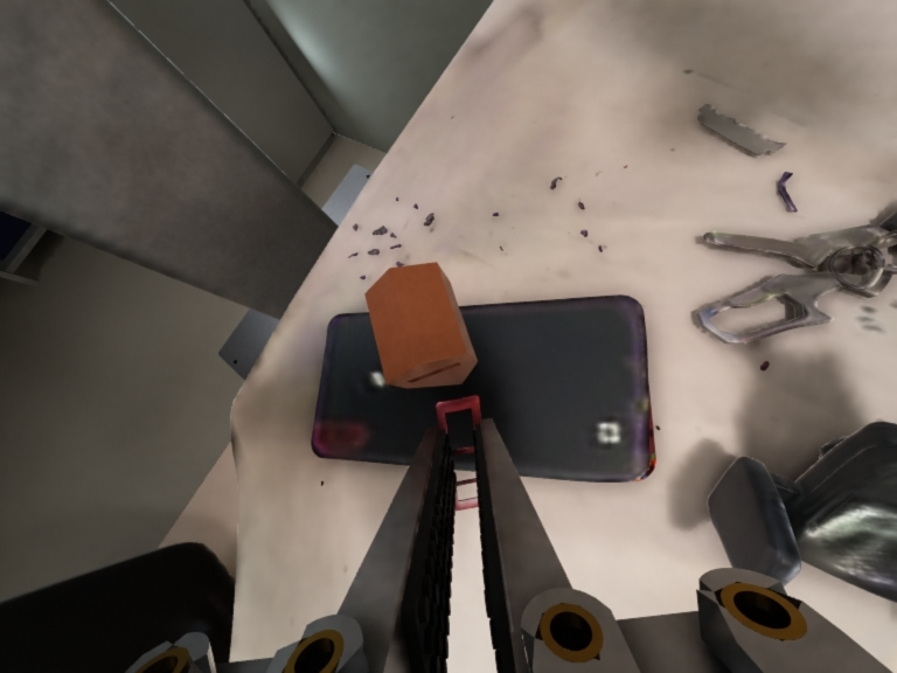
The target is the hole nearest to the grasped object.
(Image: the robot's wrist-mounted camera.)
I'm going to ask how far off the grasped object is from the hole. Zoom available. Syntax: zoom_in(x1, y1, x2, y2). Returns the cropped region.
zoom_in(370, 310, 600, 540)
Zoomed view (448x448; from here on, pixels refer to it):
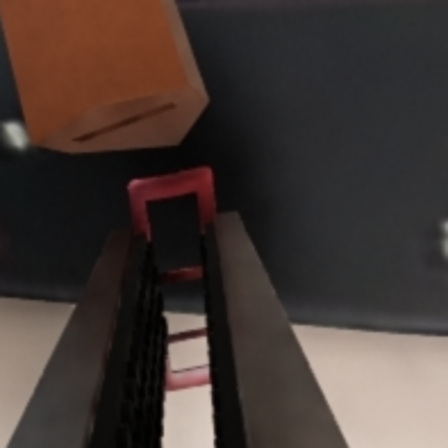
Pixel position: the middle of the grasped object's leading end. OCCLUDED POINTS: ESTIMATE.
[168, 173]
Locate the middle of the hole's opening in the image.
[124, 123]
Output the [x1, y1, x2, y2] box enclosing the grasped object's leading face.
[126, 165, 210, 180]
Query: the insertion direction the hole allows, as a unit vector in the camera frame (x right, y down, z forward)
[-0.29, -0.90, 0.32]
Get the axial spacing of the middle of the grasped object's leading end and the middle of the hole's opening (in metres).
0.0112
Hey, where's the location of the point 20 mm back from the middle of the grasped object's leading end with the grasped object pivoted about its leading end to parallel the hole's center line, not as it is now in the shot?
[201, 280]
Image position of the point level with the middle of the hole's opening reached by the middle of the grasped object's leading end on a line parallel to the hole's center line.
[151, 118]
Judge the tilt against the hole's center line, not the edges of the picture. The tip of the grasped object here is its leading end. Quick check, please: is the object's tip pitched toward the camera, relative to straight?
Yes
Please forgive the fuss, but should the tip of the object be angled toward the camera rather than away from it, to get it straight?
No
